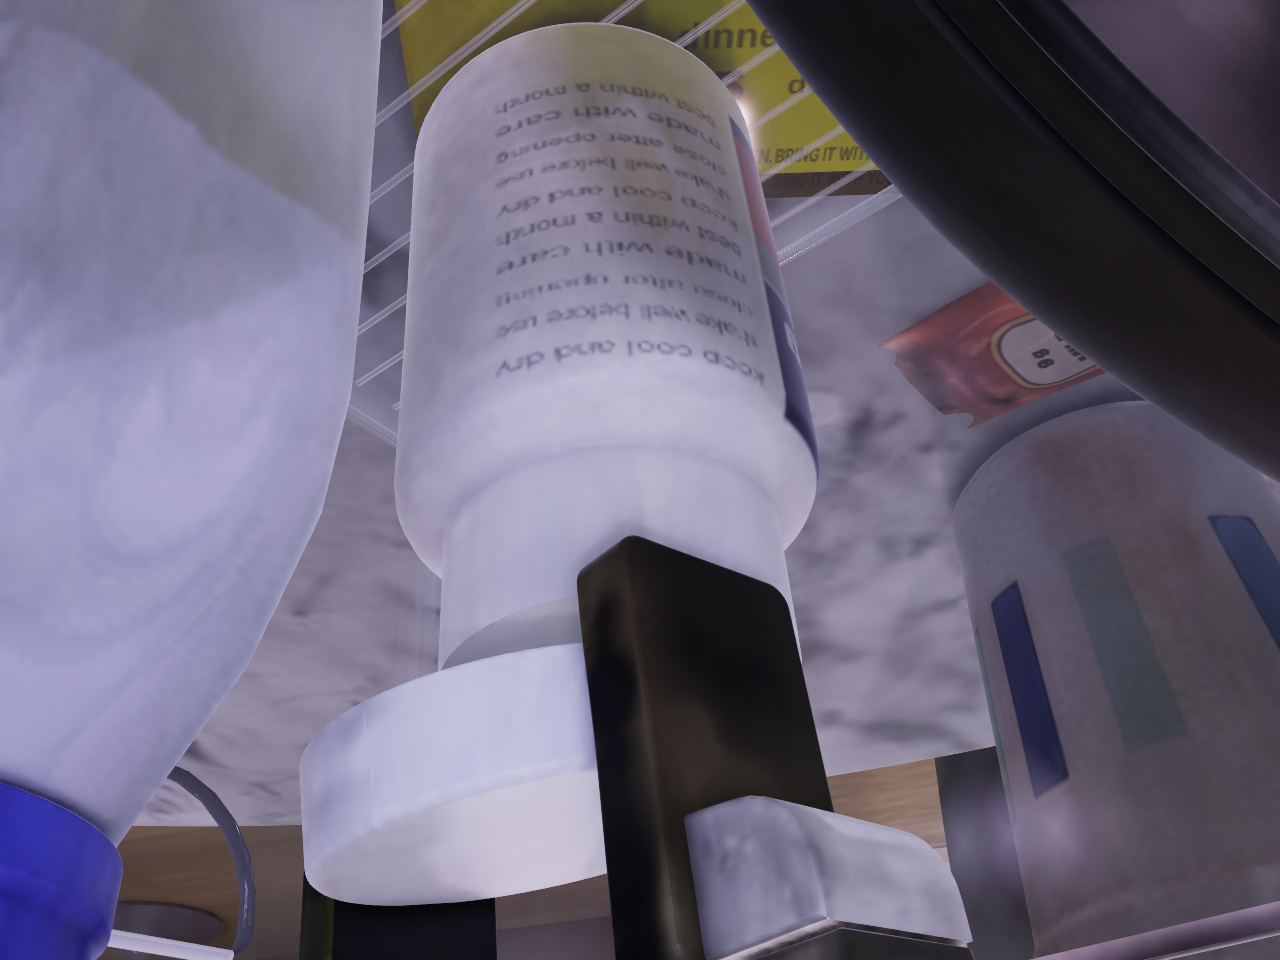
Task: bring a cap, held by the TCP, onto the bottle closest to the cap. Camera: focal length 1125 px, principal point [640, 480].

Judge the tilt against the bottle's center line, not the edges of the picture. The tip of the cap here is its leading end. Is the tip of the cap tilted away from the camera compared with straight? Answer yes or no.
no

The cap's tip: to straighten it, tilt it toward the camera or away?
Away, by 6°.

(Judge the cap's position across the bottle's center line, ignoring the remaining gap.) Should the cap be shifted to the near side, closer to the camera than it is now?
No

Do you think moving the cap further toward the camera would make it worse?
Yes

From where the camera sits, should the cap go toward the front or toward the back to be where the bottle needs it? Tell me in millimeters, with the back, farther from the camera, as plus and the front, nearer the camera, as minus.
+3 mm

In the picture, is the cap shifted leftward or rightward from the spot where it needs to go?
It's shifted leftward.

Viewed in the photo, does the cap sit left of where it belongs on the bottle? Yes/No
Yes

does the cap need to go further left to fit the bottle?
no

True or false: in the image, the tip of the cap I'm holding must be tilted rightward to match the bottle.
True

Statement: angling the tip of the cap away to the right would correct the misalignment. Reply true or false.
true

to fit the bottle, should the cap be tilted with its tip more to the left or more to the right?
right
